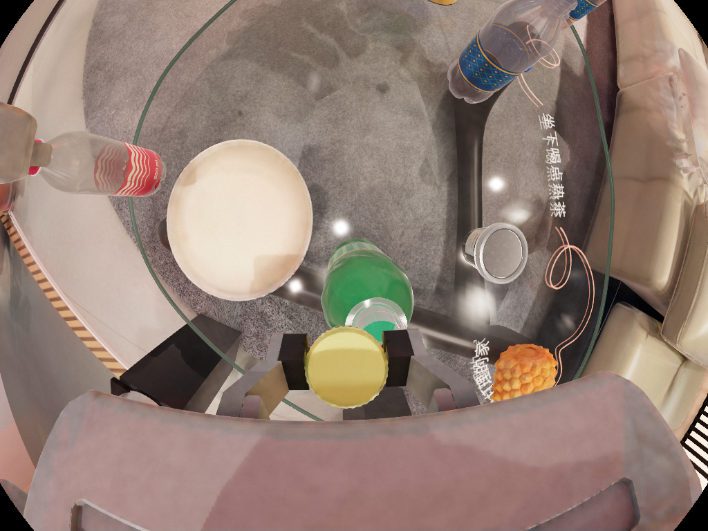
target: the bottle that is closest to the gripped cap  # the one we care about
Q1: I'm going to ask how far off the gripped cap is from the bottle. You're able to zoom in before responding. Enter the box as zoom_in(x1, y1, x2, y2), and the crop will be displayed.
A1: zoom_in(230, 270, 450, 490)
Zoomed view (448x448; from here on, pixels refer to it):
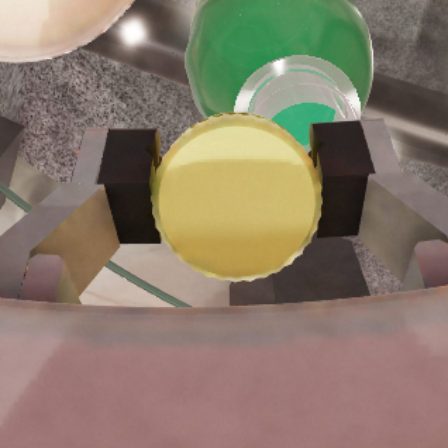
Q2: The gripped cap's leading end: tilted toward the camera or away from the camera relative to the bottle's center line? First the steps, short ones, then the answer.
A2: If it were straight, the gripped cap would be seen about 29° from end-on
It's seen about 9° from end-on
Its rear end leans 29 - 9 = 20° toward the camera, so its leading end points away from the camera
=> Away
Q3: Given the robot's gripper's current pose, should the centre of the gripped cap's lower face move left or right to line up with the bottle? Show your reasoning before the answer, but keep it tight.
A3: Leading end at (236, 186), bottle at (306, 146)
Gap along the axis ≈ 14.5 mm
Pushed straight on, it lands at (235, 155)
Its miss has a component of 72.1 px left
Scale that way ≈ 4.4 px/mm
Offset = 72.1 / 4.4 = 16.4 mm
=> Right
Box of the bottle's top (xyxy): [251, 94, 361, 194]
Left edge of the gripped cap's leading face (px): (162, 198)
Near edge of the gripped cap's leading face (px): (222, 113)
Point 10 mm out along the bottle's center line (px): (313, 166)
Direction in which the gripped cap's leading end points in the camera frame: [-0.03, 0.18, 0.98]
